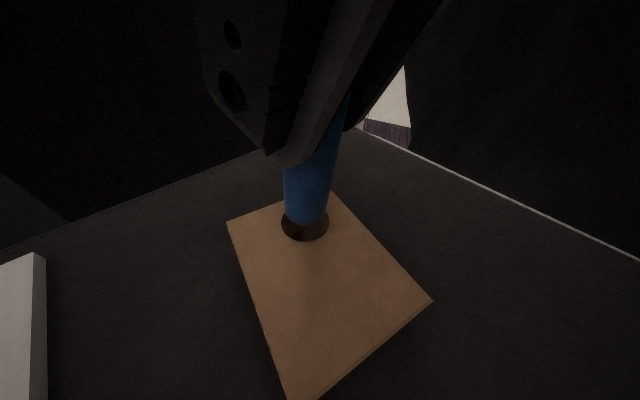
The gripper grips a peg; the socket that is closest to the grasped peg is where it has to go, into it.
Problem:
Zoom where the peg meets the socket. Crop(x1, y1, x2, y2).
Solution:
crop(240, 140, 370, 270)
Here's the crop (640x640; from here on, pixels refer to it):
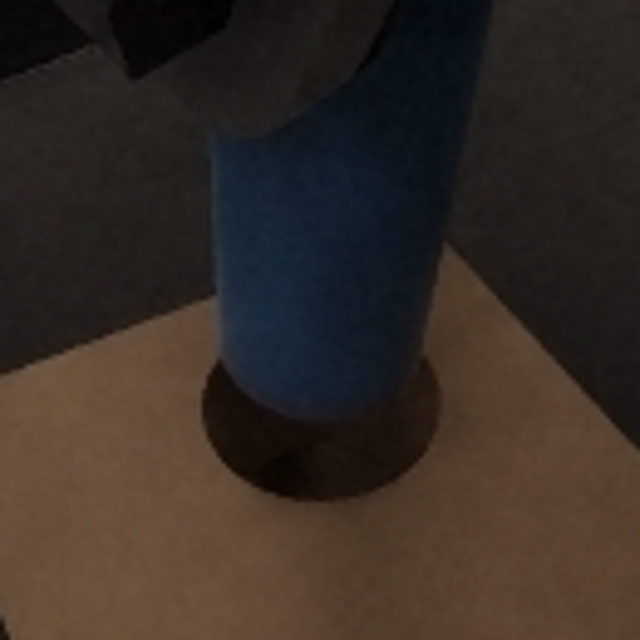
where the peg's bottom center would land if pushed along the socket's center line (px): (322, 400)
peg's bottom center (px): (321, 340)

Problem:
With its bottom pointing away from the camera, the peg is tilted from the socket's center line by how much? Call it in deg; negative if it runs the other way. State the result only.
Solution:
+3

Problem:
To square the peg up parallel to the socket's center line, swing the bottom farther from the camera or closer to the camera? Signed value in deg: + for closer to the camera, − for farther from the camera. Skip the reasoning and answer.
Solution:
+3
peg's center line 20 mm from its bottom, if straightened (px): (315, 133)
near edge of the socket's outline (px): (325, 501)

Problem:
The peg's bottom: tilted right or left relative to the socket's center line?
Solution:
left

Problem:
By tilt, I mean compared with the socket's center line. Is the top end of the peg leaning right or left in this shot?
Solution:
Right.
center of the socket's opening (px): (322, 398)
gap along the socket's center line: 8 mm
